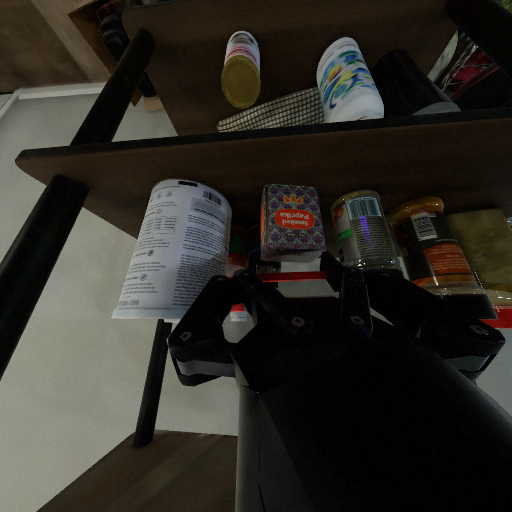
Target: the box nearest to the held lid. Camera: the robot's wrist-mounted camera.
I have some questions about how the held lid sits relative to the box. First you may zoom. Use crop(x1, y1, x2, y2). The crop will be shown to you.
crop(210, 200, 350, 340)
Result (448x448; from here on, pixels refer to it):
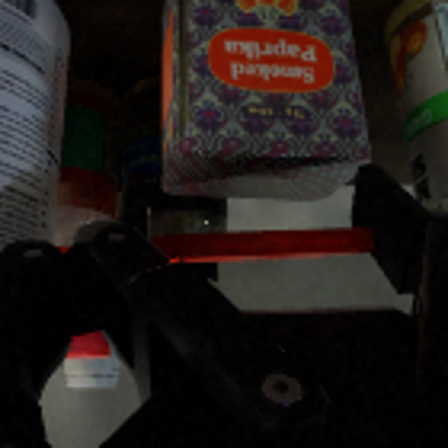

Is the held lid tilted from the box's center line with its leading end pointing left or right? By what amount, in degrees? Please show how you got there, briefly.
Leading end at [249, 236]
10 mm back along its center line: [252, 269]
If it were straight, that would be at [251, 268]
The difference has a component of 0.4 px right
At about 3.32 px/mm, that's 0.4 / 3.32 = 0.1 mm
Its back end leans asin(0.1 / 10) = 1° that way, so its leading end points left
Answer: 1 deg left

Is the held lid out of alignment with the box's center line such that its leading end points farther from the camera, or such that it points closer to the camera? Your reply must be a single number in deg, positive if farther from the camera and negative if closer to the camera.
-11
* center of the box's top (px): [259, 177]
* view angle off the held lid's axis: 86 deg
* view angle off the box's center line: 69 deg
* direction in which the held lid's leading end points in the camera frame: [-0.04, -0.98, 0.19]
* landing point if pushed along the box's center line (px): [245, 169]
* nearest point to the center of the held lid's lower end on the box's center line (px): [263, 242]
